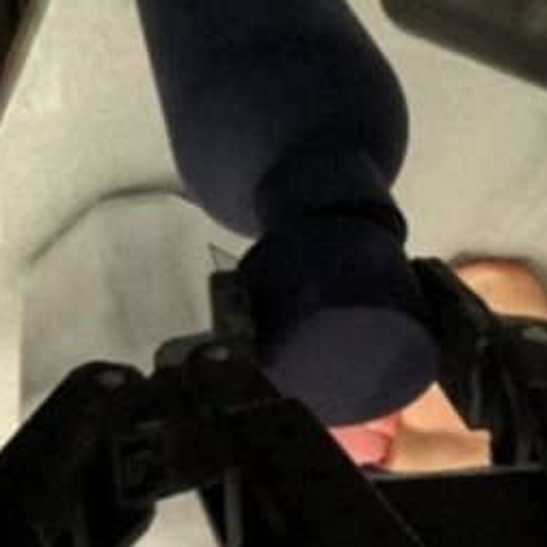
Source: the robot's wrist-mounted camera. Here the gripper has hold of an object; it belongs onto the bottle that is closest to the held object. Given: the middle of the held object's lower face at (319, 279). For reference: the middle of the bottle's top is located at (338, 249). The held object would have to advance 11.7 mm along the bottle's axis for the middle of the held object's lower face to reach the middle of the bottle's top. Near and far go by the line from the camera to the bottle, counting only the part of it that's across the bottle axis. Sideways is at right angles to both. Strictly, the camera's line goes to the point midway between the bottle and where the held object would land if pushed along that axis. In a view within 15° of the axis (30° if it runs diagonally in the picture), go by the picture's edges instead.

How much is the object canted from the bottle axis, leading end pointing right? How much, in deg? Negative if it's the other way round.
+5
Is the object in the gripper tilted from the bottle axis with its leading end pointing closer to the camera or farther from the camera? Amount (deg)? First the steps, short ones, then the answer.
Leading end at (319, 279)
20 mm back along its center line: (335, 346)
If it were straight, that would be at (346, 349)
The difference has a component of 5.9 px closer to the camera
At about 2.41 px/mm, that's 5.9 / 2.41 = 2.4 mm
Its tail end leans asin(2.4 / 20) = 7° that way, so its leading end points farther from the camera
Answer: Farther, 7°
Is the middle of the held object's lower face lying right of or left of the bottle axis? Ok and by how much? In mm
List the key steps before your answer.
Leading end at (319, 279), bottle at (338, 249)
Gap along the axis ≈ 11.7 mm
Pushed straight on, it lands at (304, 244)
Its miss has a component of 29.2 px left
Scale that way ≈ 3.95 px/mm
Offset = 29.2 / 3.95 = 7.4 mm
Answer: Left, 7.4 mm
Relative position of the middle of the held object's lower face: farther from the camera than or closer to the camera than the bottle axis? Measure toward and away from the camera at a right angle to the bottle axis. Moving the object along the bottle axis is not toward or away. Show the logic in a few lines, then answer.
Leading end at (319, 279), bottle at (338, 249)
Gap along the axis ≈ 11.7 mm
Pushed straight on, it lands at (304, 244)
Its miss has a component of 17.3 px closer to the camera
Scale that way ≈ 2.43 px/mm
Offset = 17.3 / 2.43 = 7.1 mm
Answer: Closer
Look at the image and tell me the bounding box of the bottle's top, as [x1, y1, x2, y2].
[270, 197, 407, 294]
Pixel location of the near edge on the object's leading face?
(293, 219)
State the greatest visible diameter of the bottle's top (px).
143 px
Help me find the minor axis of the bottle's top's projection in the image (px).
86 px
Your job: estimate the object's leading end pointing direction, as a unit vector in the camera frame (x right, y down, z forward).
[-0.01, -0.61, 0.79]
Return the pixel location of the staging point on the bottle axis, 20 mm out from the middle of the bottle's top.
(366, 311)
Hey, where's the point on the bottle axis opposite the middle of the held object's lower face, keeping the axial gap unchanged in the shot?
(354, 284)
